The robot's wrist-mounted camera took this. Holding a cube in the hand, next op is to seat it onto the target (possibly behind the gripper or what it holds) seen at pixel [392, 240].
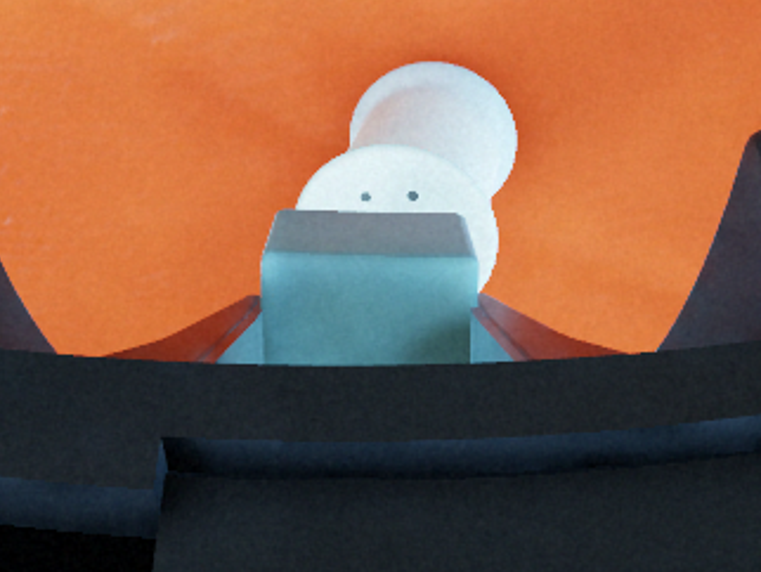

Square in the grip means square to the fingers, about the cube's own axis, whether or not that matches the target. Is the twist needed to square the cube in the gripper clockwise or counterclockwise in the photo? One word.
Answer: counterclockwise
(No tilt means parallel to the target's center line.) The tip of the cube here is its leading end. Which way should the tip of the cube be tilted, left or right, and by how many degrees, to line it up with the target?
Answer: Right, 5.9 degrees
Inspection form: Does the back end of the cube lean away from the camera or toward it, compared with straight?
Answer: The back end leans 10.3° toward the camera.
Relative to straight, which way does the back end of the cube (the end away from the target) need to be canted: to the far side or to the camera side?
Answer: Far side
